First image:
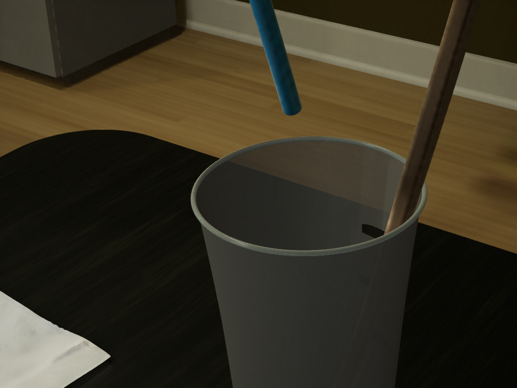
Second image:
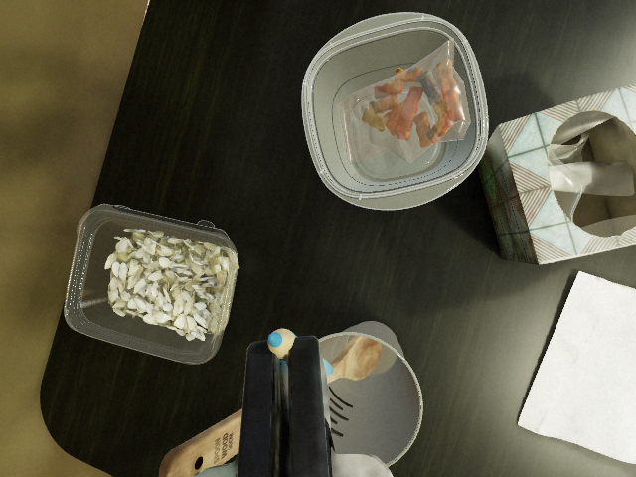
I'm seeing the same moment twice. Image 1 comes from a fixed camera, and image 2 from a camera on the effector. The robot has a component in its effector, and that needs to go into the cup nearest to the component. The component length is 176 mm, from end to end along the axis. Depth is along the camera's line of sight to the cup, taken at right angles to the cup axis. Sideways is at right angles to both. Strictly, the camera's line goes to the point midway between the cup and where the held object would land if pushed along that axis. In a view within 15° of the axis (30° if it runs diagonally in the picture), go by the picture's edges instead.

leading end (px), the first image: (293, 110)
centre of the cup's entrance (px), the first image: (308, 188)
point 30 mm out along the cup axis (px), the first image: (306, 123)
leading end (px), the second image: (327, 369)
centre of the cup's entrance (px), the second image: (351, 403)
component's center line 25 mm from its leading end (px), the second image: (324, 367)
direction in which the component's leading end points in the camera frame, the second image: [0.09, 0.32, 0.94]
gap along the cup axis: 53.7 mm
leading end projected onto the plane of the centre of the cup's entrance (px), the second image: (341, 349)
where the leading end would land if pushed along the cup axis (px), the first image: (297, 236)

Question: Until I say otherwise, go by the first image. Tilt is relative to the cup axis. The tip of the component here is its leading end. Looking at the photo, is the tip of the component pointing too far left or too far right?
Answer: It's pointing too far right.

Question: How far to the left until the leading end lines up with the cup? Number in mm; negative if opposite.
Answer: -5.1

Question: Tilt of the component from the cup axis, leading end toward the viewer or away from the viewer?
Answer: away

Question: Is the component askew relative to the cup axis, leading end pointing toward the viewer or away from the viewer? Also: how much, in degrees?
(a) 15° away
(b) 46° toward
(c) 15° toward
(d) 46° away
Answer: a

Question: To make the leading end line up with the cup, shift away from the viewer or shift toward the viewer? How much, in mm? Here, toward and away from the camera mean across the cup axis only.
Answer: away, 37.8 mm

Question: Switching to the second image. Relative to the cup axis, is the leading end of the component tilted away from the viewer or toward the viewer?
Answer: away

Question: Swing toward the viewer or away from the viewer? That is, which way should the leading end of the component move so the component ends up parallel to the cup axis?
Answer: toward
